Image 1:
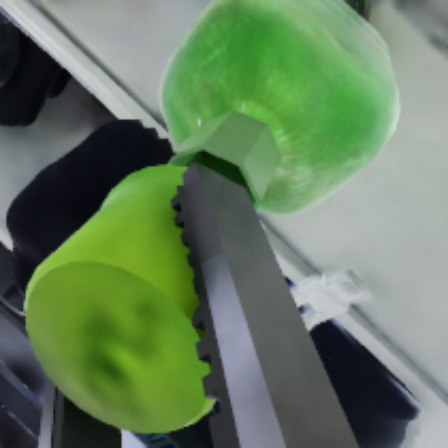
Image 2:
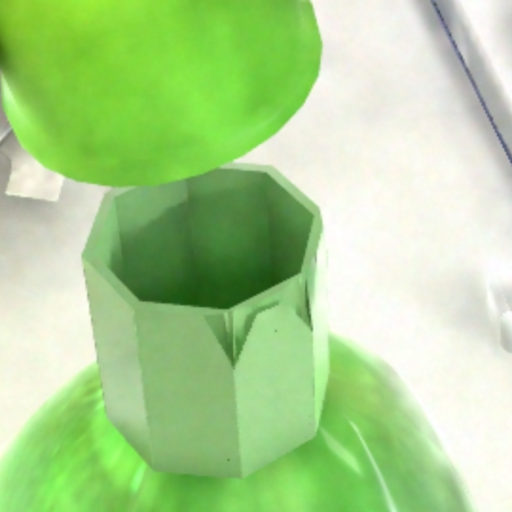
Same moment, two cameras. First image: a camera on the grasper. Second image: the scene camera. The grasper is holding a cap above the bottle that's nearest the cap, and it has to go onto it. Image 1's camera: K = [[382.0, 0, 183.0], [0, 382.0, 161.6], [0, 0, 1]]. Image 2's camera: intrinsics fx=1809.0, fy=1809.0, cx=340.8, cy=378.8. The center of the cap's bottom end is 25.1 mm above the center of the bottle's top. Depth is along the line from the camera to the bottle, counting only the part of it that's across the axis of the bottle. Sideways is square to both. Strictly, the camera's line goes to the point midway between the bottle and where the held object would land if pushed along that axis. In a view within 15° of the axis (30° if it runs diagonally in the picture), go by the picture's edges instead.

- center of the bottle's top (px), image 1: (206, 194)
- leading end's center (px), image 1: (175, 241)
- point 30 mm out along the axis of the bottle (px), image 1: (160, 261)
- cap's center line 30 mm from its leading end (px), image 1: (106, 333)
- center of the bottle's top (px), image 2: (204, 233)
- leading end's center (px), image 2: (164, 74)
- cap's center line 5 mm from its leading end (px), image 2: (154, 41)
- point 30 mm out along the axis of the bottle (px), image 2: (185, 33)
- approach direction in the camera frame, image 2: [0.02, 0.70, 0.72]
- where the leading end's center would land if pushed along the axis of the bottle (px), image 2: (182, 239)
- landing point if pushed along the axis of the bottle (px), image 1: (212, 188)
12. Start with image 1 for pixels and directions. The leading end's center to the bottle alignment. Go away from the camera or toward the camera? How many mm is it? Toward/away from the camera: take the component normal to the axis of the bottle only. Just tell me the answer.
away, 2.9 mm
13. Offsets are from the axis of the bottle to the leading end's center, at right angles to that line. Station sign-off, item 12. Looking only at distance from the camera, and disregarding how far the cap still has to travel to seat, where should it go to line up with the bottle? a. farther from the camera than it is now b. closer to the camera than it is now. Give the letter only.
a
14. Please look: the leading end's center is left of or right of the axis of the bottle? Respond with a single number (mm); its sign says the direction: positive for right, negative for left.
+0.2
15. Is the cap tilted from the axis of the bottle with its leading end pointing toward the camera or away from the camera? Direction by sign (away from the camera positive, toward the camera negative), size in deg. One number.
+9.0
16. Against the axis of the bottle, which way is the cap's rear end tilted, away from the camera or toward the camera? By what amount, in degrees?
toward, 9.0 degrees
